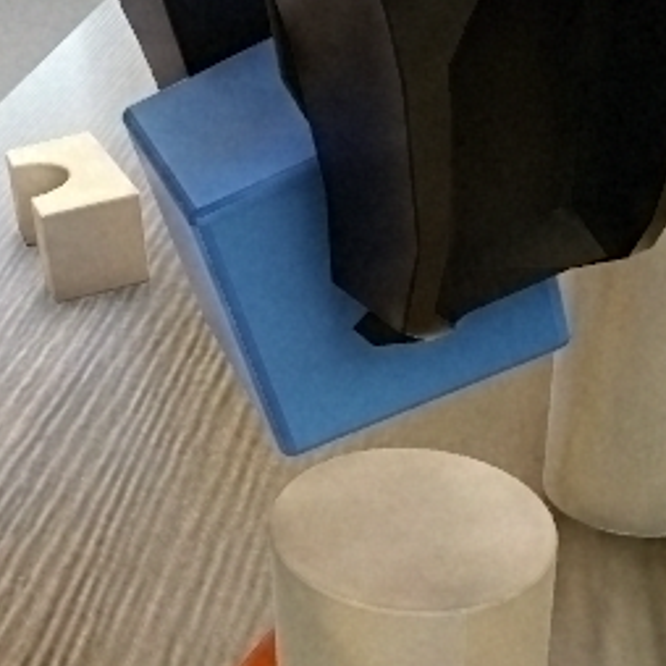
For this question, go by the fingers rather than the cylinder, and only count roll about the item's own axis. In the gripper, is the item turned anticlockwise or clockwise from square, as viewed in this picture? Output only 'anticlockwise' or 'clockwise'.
clockwise

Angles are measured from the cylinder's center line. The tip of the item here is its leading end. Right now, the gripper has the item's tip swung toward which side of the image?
Right

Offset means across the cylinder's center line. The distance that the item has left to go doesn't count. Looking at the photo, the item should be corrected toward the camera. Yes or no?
Yes

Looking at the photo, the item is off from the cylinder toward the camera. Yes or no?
No

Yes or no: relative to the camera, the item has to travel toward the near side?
Yes

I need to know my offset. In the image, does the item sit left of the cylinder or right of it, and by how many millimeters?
Left of it, 4 mm

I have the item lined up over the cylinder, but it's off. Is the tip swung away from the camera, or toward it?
Away from the camera.

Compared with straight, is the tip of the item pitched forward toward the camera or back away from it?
The tip is pitched back away from the camera.
